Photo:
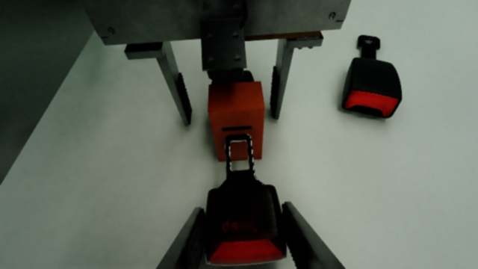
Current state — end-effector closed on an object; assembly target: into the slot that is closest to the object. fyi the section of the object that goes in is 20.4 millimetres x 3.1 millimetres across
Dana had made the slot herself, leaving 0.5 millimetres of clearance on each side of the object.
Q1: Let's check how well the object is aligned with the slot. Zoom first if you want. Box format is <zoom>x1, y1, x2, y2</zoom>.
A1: <zoom>150, 80, 300, 230</zoom>
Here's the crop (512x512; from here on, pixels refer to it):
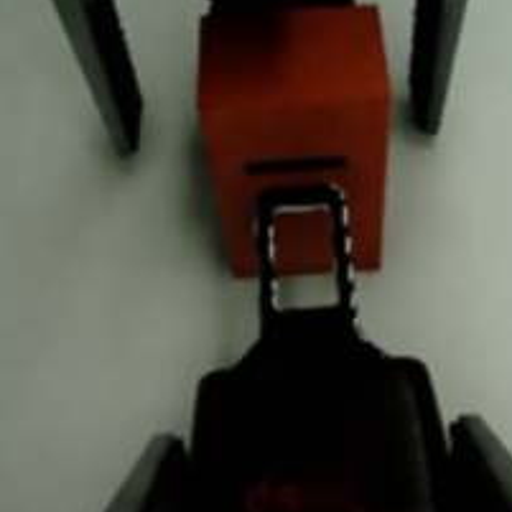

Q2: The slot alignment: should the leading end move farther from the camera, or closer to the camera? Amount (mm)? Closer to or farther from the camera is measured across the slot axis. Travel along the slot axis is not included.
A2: farther, 1.6 mm

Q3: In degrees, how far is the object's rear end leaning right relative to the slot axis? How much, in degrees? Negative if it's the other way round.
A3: 1

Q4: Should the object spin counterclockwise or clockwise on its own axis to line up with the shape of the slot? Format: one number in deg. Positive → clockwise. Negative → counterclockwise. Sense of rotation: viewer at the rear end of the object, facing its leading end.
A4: -1

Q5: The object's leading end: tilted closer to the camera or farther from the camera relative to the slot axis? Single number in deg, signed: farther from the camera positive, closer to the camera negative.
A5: -13

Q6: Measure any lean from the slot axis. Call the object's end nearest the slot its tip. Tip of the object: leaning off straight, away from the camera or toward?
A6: Toward

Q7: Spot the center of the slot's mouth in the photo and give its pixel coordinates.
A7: (295, 165)

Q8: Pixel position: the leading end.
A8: (299, 187)

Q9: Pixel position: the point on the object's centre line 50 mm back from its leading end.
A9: (315, 414)

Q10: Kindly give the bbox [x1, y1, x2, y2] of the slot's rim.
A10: [248, 157, 342, 174]

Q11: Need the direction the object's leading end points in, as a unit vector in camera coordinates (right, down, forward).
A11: [-0.06, -0.91, 0.41]

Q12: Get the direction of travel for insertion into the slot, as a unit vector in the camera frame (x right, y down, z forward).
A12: [-0.05, -0.80, 0.60]

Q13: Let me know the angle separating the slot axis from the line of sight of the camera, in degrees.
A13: 52°

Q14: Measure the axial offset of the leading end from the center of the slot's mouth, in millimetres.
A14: 7.5 mm

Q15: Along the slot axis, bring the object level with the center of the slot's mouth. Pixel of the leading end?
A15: (298, 161)
